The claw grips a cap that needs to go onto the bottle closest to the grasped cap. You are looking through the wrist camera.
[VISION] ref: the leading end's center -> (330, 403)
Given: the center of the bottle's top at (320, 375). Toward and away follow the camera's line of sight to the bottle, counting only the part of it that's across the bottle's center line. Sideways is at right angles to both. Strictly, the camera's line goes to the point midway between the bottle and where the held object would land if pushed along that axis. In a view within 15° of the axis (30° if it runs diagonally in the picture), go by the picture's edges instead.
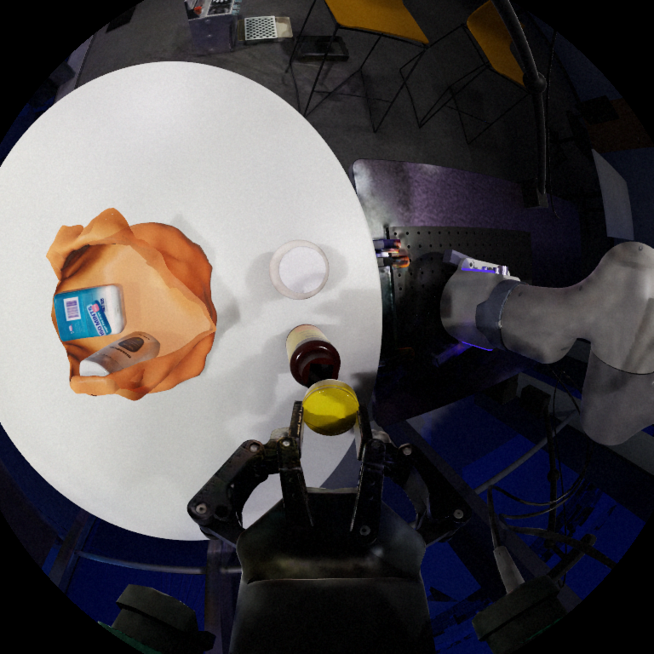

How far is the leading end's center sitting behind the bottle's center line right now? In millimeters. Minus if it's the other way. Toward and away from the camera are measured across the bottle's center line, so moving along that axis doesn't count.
5
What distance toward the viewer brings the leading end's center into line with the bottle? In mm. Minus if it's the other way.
5
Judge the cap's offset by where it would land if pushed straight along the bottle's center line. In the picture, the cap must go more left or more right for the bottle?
More right
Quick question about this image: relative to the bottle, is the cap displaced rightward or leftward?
It's displaced leftward.
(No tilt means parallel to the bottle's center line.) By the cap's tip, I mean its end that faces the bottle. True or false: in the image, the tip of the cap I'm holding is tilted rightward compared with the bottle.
True
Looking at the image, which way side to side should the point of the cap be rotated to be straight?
Left
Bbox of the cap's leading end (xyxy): [303, 379, 357, 425]
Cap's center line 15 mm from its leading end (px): (330, 414)
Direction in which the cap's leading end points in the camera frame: [0.03, -0.23, 0.97]
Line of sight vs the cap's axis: 30°
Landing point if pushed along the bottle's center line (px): (320, 380)
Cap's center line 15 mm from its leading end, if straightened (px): (335, 413)
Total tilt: 14°
